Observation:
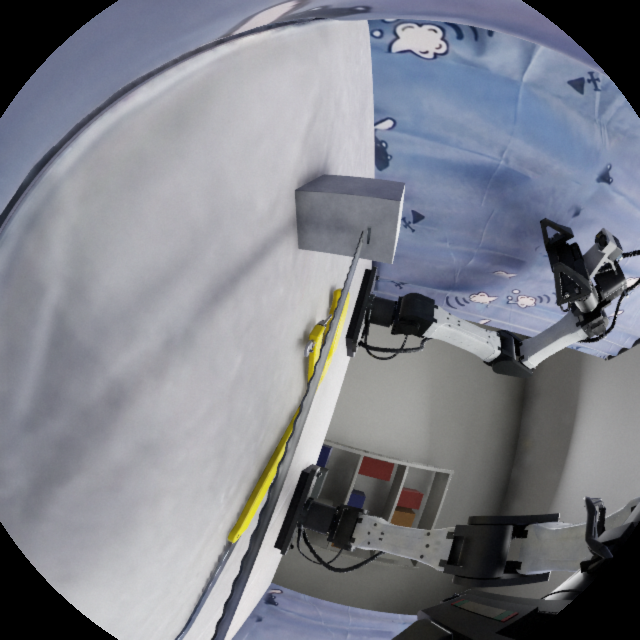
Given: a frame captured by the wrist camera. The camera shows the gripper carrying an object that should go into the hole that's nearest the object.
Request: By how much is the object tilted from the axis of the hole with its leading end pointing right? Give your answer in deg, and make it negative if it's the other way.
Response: -4
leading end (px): (363, 235)
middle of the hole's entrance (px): (368, 235)
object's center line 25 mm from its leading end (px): (357, 253)
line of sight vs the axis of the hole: 25°
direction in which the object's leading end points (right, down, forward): [0.27, -0.66, 0.70]
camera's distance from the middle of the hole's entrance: 17.0 cm
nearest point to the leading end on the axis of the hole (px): (367, 237)
